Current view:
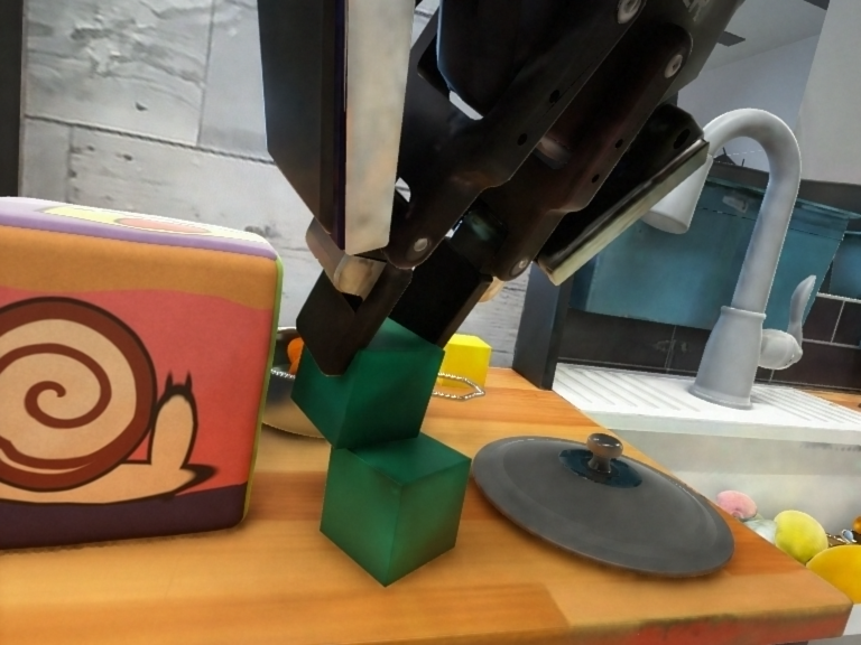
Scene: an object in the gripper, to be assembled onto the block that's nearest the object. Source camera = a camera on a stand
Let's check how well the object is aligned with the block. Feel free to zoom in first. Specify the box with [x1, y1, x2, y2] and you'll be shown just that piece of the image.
[190, 150, 620, 580]
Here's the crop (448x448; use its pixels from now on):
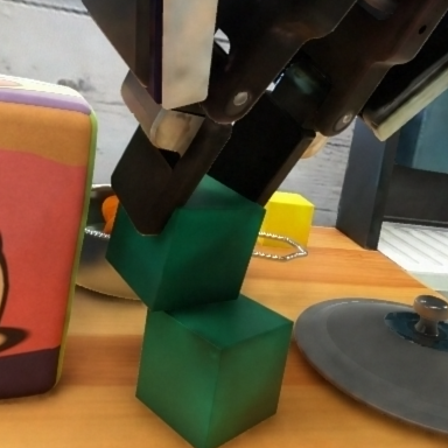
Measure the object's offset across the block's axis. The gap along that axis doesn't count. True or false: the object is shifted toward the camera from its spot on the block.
False
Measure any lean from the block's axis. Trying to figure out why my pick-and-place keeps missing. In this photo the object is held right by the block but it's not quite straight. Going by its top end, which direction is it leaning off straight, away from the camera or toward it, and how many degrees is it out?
Toward the camera, 6°
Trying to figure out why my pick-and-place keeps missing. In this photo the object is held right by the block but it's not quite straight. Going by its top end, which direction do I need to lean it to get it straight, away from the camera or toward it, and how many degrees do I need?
Away from the camera, 6°
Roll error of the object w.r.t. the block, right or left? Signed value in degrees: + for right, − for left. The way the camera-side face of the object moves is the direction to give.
-7
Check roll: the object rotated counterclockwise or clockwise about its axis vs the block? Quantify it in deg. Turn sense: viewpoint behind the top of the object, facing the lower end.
Clockwise, 7°
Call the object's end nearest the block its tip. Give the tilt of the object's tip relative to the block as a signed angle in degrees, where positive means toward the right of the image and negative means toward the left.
-7°
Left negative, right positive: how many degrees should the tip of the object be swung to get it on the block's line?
7°
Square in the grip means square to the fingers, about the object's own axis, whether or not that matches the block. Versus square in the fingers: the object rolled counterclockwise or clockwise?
Clockwise
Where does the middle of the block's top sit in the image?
[222, 311]
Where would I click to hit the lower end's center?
[170, 279]
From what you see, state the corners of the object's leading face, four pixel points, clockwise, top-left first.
[104, 258], [186, 252], [237, 300], [150, 313]
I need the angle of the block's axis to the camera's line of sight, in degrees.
65°
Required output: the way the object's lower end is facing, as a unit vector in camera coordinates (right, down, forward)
[-0.29, 0.92, 0.25]
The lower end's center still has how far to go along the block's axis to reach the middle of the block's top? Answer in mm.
3.1 mm
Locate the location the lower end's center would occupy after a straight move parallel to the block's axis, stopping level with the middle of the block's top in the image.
[169, 288]
